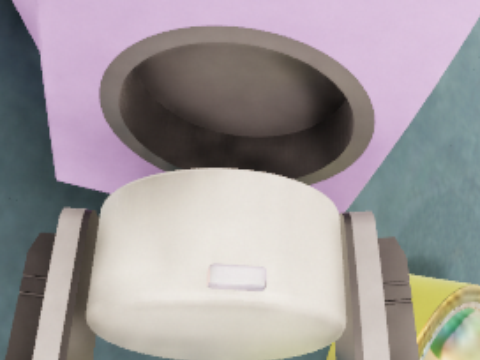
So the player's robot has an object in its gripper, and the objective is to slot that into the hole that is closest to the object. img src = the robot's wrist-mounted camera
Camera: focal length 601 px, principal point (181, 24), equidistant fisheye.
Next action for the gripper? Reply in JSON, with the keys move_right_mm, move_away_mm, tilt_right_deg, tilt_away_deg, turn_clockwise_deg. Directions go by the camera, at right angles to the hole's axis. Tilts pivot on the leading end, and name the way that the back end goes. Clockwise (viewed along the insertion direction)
{"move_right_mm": -0.5, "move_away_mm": -4.0, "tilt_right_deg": -7, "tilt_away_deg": 0, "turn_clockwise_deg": 0}

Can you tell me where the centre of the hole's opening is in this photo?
(234, 123)

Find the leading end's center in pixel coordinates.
(219, 226)

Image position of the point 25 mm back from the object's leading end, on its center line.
(215, 330)

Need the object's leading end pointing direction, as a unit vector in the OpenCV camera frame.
[0.06, -0.72, 0.69]

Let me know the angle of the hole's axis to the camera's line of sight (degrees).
55°

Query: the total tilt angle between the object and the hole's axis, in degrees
7°
